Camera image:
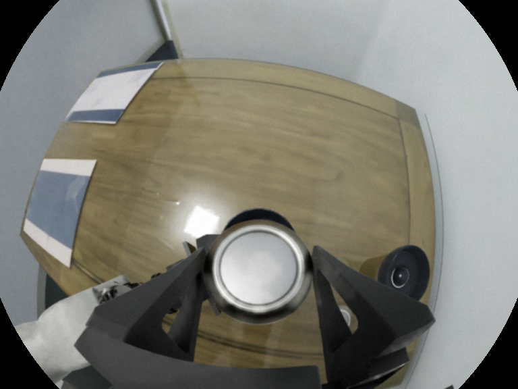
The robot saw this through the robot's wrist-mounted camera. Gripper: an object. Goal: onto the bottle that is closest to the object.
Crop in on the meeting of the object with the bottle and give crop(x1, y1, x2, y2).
crop(150, 189, 350, 389)
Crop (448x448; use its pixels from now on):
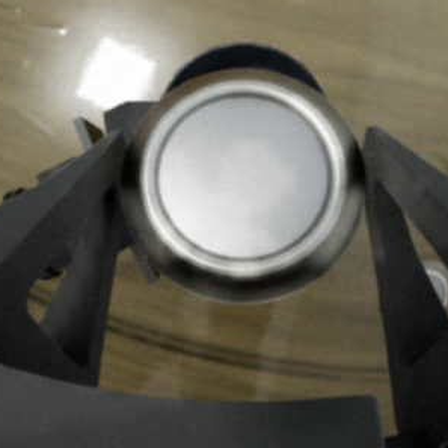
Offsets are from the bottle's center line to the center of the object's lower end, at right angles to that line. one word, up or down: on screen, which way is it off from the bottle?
down
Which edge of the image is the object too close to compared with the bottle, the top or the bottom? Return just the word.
bottom
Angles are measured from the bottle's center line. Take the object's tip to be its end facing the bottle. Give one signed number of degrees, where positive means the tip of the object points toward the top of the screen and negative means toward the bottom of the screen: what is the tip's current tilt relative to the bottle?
-17
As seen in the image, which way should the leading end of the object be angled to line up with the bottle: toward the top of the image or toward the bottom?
top
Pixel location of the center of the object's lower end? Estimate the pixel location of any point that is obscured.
[243, 184]
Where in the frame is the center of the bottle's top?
[243, 129]
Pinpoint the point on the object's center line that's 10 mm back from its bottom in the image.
[243, 175]
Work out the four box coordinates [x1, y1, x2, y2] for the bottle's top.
[154, 41, 333, 218]
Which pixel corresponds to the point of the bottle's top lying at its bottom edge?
[243, 220]
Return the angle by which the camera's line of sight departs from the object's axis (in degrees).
12 degrees
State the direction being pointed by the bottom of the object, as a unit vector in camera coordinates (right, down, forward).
[0.00, 0.58, 0.82]
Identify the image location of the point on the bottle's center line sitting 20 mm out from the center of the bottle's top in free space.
[242, 125]
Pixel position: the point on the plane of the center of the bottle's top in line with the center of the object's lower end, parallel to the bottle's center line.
[244, 179]
